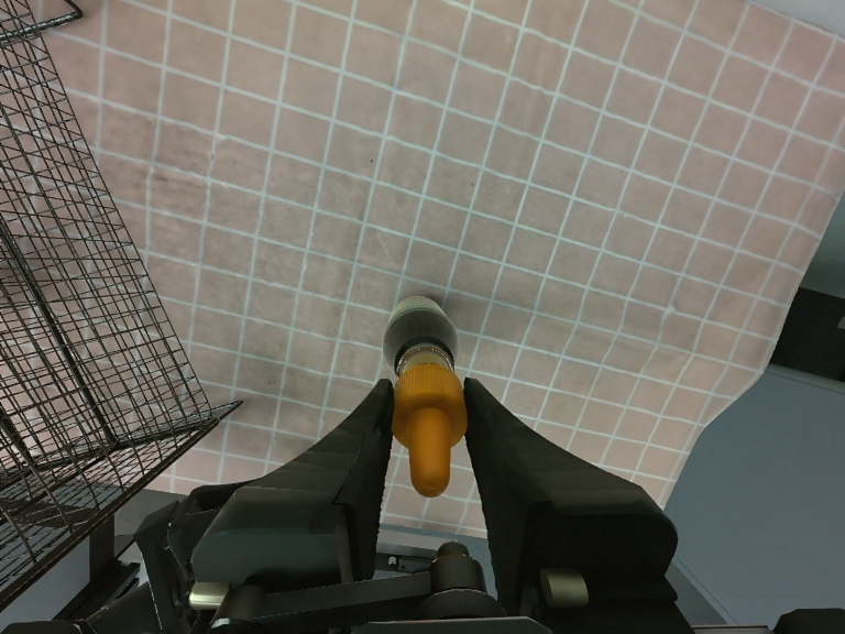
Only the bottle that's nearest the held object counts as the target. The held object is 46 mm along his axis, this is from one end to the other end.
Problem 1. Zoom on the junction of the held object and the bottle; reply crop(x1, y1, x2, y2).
crop(310, 340, 500, 530)
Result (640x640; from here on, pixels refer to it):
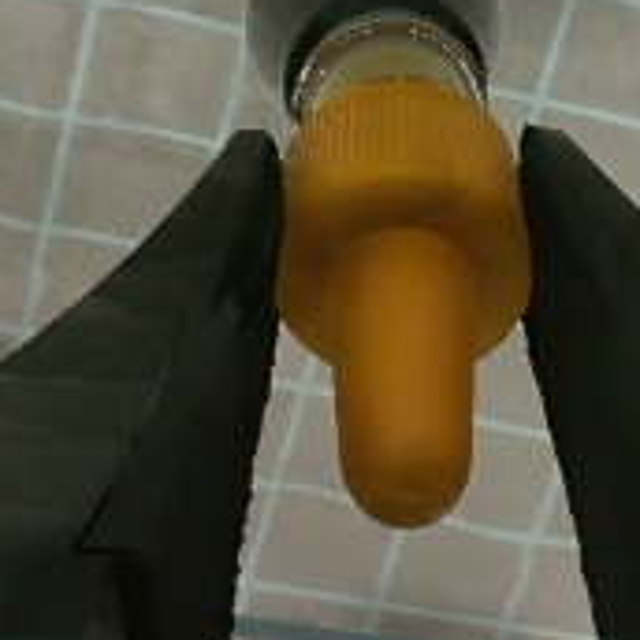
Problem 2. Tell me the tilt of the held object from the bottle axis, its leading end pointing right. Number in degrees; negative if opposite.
+4
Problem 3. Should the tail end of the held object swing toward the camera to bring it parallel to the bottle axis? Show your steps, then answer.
If it were straight, the held object would be seen about 27° from end-on
It's seen about 36° from end-on
Its tail end leans 36 - 27 = 9° away from the camera, so its leading end points toward the camera
=> Yes
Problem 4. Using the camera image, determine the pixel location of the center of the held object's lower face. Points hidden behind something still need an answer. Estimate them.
[399, 180]
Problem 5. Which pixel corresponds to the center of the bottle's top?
[397, 163]
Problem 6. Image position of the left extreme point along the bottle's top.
[306, 178]
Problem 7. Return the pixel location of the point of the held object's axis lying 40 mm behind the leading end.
[409, 449]
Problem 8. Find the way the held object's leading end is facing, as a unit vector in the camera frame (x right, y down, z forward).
[0.00, -0.33, 0.94]
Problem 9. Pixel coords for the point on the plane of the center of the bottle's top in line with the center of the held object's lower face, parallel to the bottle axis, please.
[396, 164]
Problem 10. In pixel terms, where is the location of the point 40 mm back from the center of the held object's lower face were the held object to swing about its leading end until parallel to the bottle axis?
[432, 393]
